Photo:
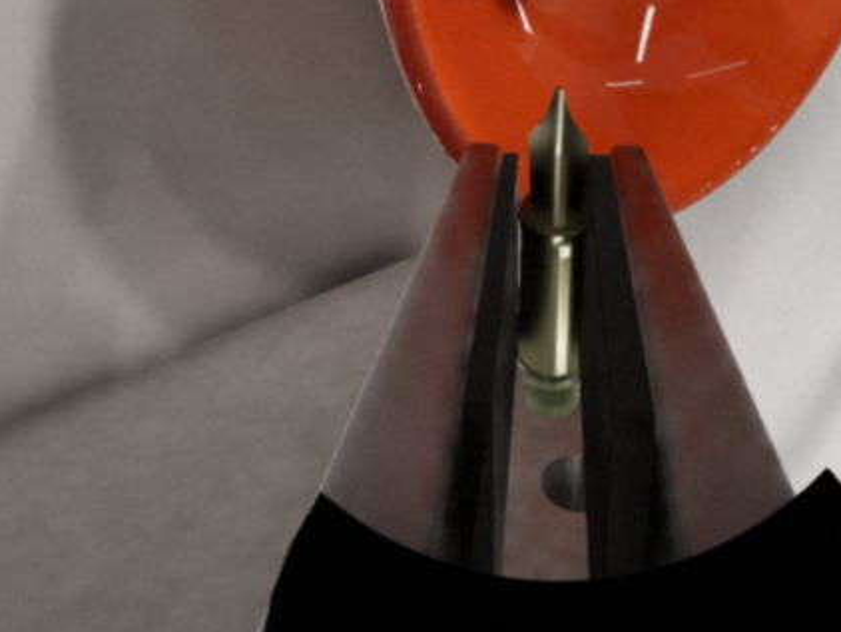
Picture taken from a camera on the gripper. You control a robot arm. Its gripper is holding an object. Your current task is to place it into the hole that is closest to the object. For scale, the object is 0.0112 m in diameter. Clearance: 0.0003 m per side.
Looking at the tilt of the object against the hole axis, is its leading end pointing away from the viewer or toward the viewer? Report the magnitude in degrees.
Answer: Away, 17°
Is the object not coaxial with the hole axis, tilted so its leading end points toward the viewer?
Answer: No
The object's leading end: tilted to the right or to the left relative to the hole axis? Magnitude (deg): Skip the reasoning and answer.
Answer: 0°
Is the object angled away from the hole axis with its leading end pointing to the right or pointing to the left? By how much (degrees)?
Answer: 0°
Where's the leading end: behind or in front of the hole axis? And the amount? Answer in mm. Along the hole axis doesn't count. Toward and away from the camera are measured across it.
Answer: In front, 2.9 mm
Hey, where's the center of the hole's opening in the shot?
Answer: (576, 483)
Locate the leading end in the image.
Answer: (551, 394)
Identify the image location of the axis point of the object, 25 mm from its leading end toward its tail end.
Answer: (554, 293)
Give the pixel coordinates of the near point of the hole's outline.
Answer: (575, 512)
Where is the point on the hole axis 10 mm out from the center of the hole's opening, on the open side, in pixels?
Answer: (580, 438)
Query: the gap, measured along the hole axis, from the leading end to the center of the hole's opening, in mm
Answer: 21.1 mm
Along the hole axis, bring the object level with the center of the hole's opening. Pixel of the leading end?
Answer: (545, 493)
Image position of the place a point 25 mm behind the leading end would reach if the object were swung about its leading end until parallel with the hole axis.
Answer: (558, 256)
